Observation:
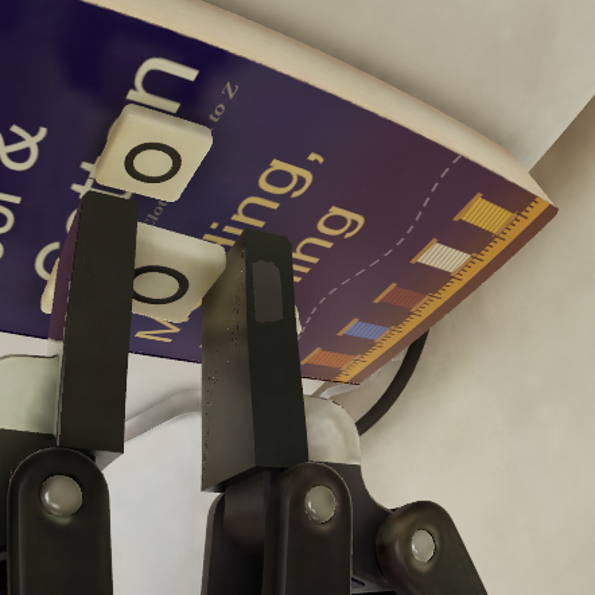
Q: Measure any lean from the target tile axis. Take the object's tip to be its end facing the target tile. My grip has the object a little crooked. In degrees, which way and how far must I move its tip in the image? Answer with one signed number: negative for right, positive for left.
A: 4°
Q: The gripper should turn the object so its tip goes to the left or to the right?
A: So the tip goes to the left.
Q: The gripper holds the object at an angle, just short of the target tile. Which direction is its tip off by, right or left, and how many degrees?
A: Right, 4 degrees
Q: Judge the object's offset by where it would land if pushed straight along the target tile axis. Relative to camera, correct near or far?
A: Near
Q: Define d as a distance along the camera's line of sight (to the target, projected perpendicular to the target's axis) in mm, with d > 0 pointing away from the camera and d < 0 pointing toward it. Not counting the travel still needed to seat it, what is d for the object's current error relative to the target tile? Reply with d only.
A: 2.5
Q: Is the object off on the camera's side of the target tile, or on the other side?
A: the other side
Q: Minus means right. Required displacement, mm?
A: -2.0 mm
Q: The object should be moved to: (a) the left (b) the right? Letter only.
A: b
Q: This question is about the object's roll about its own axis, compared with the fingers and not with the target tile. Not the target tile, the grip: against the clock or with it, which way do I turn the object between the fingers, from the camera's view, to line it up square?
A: against
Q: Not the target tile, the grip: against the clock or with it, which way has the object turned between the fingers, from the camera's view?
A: with
